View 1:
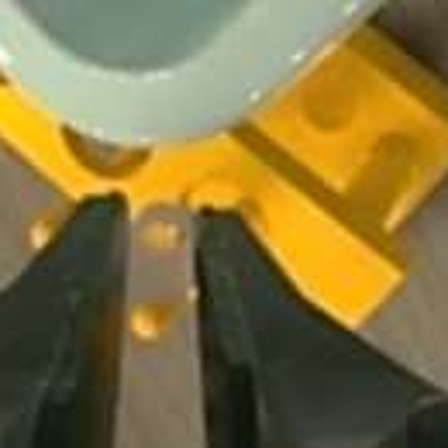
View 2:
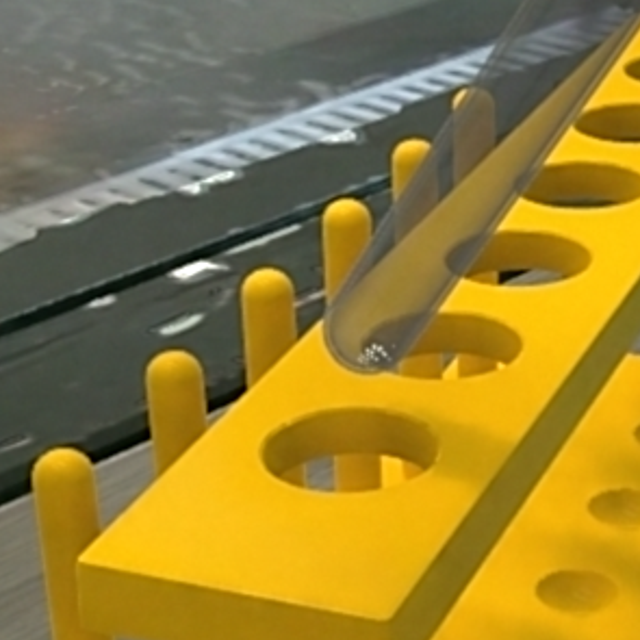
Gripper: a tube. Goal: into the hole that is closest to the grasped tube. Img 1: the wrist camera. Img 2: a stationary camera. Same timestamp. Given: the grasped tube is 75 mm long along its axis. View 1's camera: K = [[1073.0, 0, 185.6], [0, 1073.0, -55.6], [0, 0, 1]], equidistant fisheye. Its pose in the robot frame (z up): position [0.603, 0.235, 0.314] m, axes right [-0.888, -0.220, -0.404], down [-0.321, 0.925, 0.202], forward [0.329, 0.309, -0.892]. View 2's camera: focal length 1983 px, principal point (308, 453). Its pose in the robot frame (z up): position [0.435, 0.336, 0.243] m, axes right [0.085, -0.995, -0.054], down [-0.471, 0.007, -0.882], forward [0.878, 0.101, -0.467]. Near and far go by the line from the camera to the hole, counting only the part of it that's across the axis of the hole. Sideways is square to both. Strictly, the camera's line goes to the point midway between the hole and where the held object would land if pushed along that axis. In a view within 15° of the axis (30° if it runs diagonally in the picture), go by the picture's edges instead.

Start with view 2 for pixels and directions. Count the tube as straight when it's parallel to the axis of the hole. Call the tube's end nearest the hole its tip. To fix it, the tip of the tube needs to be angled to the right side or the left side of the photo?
It needs to be angled to the right side.

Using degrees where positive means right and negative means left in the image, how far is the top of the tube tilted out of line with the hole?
28°

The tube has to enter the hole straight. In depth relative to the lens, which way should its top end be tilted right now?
Away from the lens

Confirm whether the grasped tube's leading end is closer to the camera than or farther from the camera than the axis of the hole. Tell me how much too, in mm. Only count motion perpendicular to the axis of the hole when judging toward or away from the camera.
10.3 mm farther
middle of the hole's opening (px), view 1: (221, 229)
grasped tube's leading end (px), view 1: (162, 227)
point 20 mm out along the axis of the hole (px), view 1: (182, 274)
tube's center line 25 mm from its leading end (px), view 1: (161, 236)
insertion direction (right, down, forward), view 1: [0.40, -0.20, 0.89]
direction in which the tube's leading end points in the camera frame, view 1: [-0.02, 0.20, 0.98]
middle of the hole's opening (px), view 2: (350, 448)
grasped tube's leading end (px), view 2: (348, 358)
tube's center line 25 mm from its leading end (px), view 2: (441, 221)
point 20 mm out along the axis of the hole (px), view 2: (342, 298)
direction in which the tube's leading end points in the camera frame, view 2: [-0.42, 0.61, 0.68]
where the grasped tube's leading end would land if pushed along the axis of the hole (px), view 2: (350, 410)
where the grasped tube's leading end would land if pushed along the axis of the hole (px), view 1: (177, 213)
